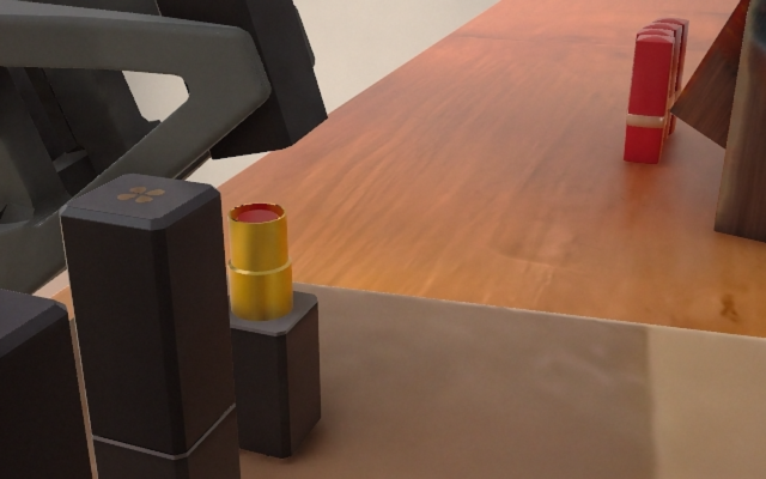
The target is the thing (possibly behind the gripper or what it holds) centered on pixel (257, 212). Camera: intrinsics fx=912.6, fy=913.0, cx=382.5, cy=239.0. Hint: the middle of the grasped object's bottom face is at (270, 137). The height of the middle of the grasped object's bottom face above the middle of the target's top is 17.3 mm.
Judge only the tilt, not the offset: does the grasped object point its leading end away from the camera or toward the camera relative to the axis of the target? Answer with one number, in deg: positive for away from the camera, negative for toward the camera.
-3
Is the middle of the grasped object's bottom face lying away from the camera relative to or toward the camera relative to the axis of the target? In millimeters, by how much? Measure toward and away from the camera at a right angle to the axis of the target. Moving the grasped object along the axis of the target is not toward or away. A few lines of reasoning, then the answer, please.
Leading end at (270, 137), target at (257, 212)
Gap along the axis ≈ 17.3 mm
Pushed straight on, it lands at (273, 212)
Its miss has a component of 0.1 px away from the camera
Scale that way ≈ 1.6 px/mm
Offset = 0.1 / 1.6 = 0.1 mm
=> 0.1 mm away
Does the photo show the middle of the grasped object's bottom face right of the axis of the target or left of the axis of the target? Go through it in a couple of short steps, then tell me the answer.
Leading end at (270, 137), target at (257, 212)
Gap along the axis ≈ 17.3 mm
Pushed straight on, it lands at (273, 212)
Its miss has a component of 16.7 px right
Scale that way ≈ 4.49 px/mm
Offset = 16.7 / 4.49 = 3.7 mm
=> right
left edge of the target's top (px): (227, 214)
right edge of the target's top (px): (286, 211)
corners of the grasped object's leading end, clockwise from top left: (206, 161), (254, 128), (331, 115), (288, 148)
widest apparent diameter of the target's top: 58 px
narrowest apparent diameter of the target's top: 21 px
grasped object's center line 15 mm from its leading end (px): (248, 71)
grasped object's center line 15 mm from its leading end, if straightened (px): (267, 69)
